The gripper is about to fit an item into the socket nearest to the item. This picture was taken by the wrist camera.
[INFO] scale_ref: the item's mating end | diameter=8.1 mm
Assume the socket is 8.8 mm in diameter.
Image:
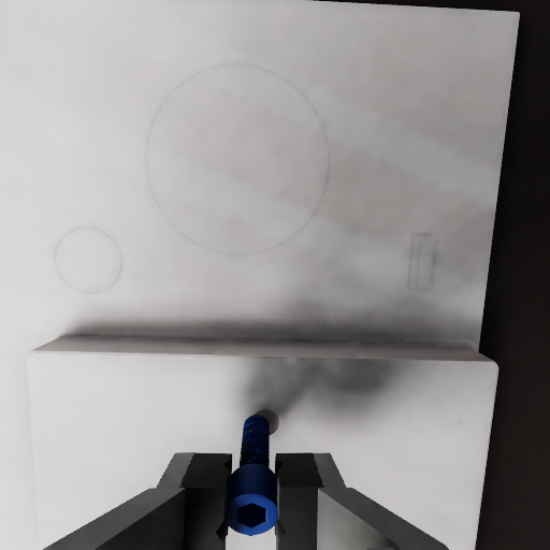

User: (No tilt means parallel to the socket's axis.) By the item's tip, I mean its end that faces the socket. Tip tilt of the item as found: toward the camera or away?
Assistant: As found, the tip is tilted 7° toward the camera.
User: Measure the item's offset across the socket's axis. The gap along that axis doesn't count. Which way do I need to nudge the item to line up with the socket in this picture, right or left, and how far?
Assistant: Right, 2.9 mm
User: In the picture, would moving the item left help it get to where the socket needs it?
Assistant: No
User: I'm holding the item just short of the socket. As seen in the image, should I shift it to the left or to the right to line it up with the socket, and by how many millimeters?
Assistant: To the right, 2.9 mm
